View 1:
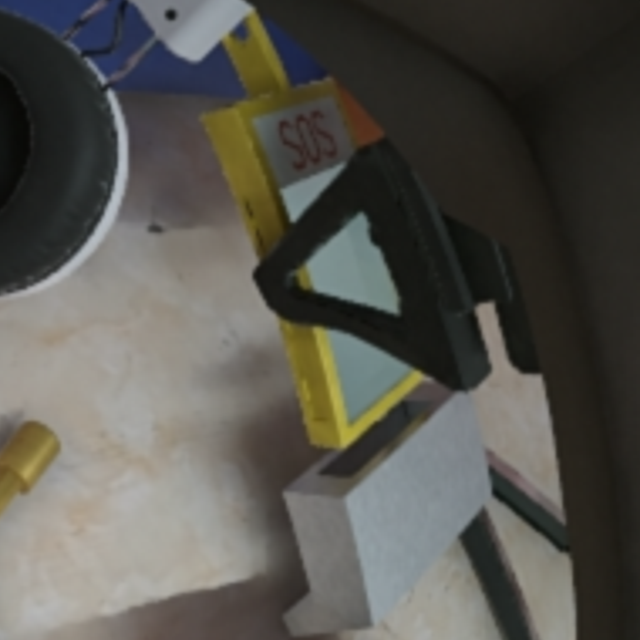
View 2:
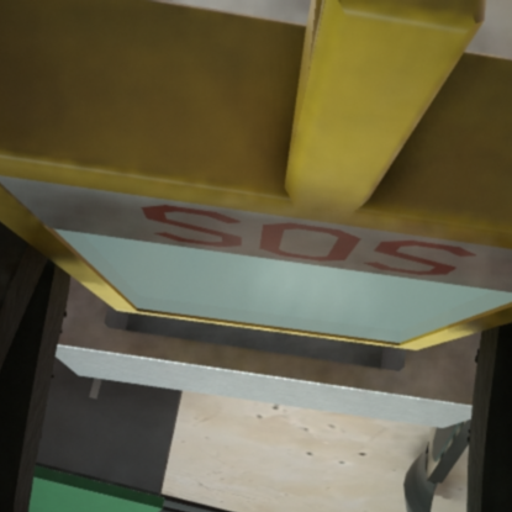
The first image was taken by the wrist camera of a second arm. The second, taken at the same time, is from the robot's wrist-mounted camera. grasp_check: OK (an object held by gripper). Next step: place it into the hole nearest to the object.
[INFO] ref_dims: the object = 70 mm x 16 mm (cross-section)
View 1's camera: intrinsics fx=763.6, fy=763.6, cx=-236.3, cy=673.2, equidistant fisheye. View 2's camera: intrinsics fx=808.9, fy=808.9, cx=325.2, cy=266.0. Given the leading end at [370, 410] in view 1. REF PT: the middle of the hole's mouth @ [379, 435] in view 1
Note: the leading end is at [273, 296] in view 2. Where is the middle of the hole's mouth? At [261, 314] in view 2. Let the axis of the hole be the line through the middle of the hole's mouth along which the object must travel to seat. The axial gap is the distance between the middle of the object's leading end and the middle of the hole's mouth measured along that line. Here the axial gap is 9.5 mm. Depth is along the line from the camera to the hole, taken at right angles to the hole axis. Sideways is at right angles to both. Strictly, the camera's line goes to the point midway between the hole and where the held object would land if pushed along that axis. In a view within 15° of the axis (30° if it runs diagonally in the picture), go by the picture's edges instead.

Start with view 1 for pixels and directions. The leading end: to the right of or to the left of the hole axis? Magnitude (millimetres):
Left, 1 mm
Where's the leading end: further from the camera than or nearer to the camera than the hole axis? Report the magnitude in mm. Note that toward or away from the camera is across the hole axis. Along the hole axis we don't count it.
Further, 3 mm
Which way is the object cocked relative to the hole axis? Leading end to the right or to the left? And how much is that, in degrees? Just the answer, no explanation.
Left, 5°
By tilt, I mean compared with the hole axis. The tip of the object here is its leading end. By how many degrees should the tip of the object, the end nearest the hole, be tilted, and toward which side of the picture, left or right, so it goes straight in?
5° to the right
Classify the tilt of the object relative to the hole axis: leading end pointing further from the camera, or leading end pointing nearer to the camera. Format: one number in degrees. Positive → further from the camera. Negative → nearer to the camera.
+4
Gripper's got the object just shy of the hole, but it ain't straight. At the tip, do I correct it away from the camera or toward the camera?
Toward
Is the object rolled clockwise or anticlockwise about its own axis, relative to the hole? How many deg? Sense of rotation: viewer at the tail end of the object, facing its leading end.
Anticlockwise, 1°
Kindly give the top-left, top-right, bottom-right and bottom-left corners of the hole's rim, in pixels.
[315, 475], [402, 400], [435, 401], [351, 478]
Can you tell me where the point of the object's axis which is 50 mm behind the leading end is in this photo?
[339, 281]
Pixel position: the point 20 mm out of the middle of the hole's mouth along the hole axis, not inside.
[365, 385]
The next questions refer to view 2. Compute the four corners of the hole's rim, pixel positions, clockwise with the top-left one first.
[118, 256], [410, 302], [403, 372], [103, 327]
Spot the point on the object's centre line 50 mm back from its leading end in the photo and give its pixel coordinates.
[286, 258]
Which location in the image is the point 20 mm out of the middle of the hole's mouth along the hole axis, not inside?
[265, 294]
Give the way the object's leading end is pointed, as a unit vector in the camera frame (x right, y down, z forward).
[-0.11, 0.16, 0.98]
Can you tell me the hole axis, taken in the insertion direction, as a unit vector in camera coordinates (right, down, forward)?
[-0.12, 0.27, 0.96]
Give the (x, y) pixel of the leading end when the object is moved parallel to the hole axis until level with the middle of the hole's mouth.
[271, 305]
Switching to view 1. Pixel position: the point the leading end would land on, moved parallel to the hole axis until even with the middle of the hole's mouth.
[377, 433]
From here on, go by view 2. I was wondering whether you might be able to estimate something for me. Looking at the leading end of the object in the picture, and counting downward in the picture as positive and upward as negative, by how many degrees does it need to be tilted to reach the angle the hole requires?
+6°
